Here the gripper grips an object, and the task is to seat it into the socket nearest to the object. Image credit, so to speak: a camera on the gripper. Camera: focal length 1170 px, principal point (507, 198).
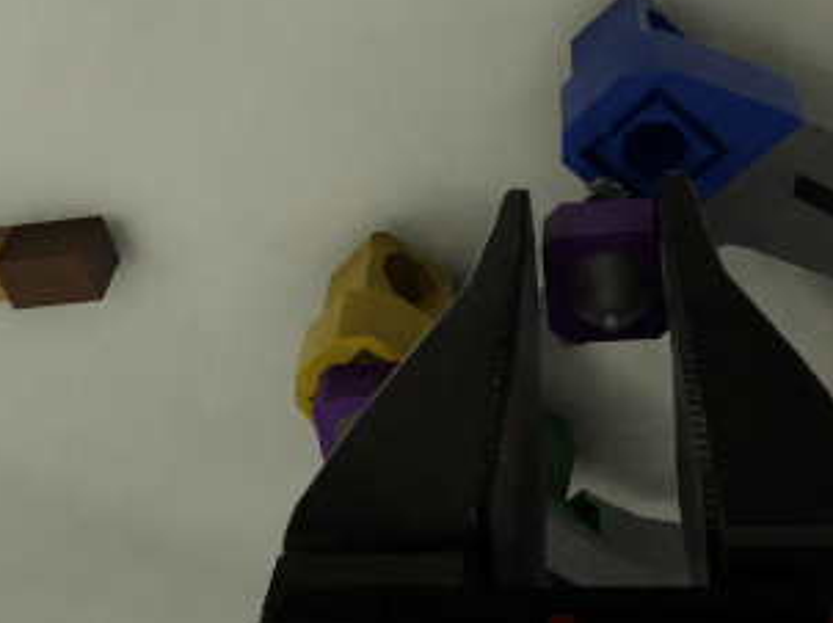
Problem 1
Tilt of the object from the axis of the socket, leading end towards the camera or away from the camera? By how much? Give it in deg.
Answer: away, 5 deg
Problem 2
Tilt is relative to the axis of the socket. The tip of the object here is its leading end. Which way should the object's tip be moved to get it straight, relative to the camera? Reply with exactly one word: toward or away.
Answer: toward
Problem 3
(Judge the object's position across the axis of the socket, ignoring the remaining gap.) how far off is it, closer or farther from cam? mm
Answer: farther, 5.0 mm
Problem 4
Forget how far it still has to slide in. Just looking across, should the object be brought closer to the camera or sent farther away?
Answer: closer
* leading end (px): (604, 187)
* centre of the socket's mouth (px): (655, 152)
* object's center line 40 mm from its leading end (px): (611, 310)
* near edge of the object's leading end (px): (602, 172)
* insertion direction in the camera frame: [0.02, -0.57, 0.82]
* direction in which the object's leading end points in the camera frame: [0.04, -0.49, 0.87]
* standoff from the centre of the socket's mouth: 1.7 mm
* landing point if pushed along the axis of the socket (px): (603, 182)
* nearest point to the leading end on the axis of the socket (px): (656, 157)
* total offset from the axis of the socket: 11.3 mm
